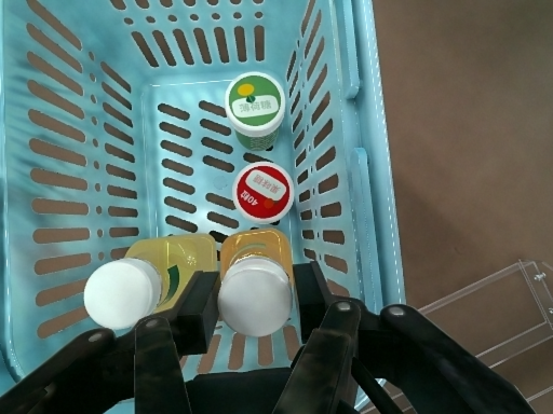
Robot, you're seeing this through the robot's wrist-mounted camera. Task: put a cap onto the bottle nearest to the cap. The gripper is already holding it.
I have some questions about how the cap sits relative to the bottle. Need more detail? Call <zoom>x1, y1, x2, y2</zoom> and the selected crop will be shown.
<zoom>180, 210, 320, 350</zoom>
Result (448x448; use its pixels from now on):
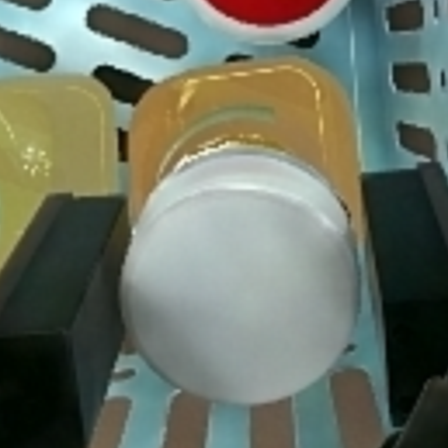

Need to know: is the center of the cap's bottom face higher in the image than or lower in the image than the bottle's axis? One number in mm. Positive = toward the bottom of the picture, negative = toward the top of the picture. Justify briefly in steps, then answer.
Leading end at (245, 251), bottle at (238, 232)
Gap along the axis ≈ 7.4 mm
Pushed straight on, it lands at (246, 242)
Its miss has a component of 10.1 px toward the bottom of the picture
Scale that way ≈ 5.51 px/mm
Offset = 10.1 / 5.51 = 1.8 mm
Answer: 1.8

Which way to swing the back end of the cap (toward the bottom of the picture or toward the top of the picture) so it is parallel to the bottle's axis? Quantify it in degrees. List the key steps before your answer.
Leading end at (245, 251)
10 mm back along its center line: (242, 278)
If it were straight, that would be at (244, 264)
The difference has a component of 14.6 px toward the bottom of the picture
At about 6.15 px/mm, that's 14.6 / 6.15 = 2.4 mm
Its back end leans asin(2.4 / 10) = 14° that way, so its leading end points toward the top of the picture
Answer: 14° up

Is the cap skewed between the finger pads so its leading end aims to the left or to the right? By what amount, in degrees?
0°

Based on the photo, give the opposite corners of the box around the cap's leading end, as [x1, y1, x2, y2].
[134, 146, 356, 352]

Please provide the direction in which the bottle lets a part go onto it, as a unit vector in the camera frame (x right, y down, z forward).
[-0.05, 0.06, 1.00]

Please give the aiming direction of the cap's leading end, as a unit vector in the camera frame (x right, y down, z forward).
[-0.02, -0.17, 0.98]
